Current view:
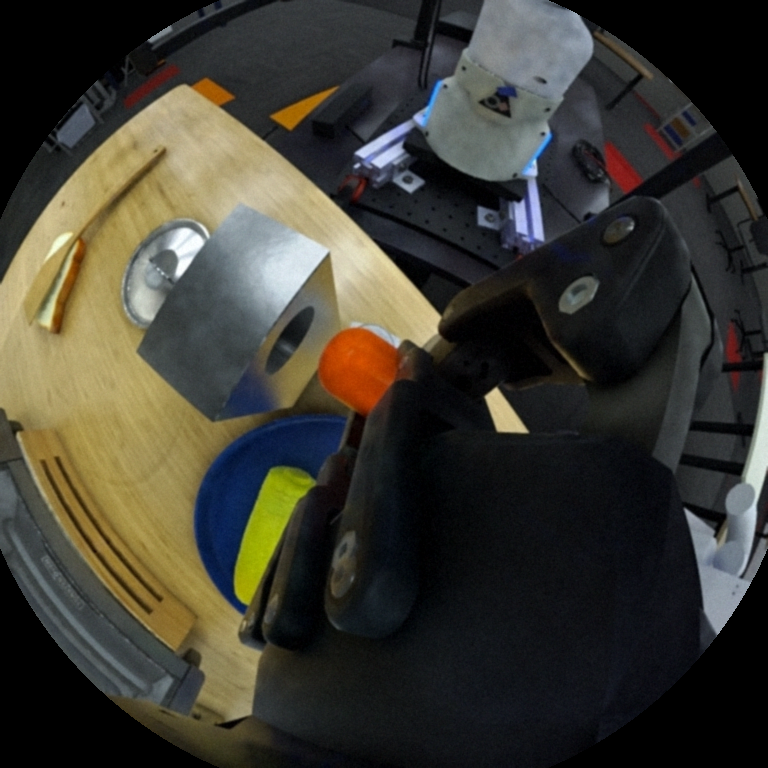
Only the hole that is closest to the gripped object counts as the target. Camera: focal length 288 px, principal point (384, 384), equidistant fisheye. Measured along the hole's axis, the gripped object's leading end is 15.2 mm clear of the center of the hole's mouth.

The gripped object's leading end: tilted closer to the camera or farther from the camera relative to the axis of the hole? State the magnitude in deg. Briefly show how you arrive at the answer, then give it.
If it were straight, the gripped object would be seen about 80° from end-on
It's seen about 82° from end-on
Its rear end leans 82 - 80 = 2° farther from the camera, so its leading end points closer to the camera
Final answer: closer, 2°
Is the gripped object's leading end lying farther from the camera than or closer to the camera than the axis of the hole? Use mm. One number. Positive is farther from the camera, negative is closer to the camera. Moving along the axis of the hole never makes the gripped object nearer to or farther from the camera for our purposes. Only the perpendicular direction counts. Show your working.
Leading end at (326, 346), hole at (290, 341)
Gap along the axis ≈ 15.2 mm
Pushed straight in, it lands at (298, 327)
Its miss has a component of 1.3 px closer to the camera
Scale that way ≈ 0.63 px/mm
Offset = 1.3 / 0.63 = 2.1 mm
Final answer: -2.1
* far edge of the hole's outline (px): (299, 345)
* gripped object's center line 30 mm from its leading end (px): (384, 385)
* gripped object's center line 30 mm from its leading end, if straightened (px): (384, 385)
